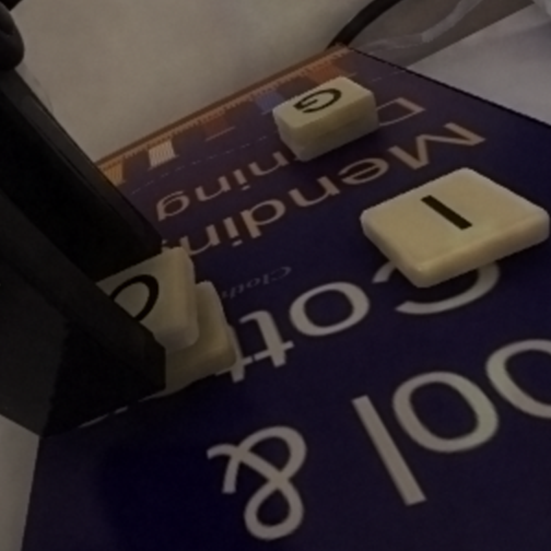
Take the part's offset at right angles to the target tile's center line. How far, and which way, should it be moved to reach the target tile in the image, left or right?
2 mm right
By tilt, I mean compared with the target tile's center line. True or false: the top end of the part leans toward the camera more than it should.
True
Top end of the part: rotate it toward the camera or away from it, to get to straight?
Away
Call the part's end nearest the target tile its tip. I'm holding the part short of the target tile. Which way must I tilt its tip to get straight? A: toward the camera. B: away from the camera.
A
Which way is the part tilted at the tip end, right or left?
Right
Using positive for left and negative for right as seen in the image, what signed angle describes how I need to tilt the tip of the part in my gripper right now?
6.2°
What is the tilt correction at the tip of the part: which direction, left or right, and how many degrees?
Left, 6.2°
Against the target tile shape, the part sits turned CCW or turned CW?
CW
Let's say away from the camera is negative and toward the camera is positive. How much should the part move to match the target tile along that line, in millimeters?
-1 mm
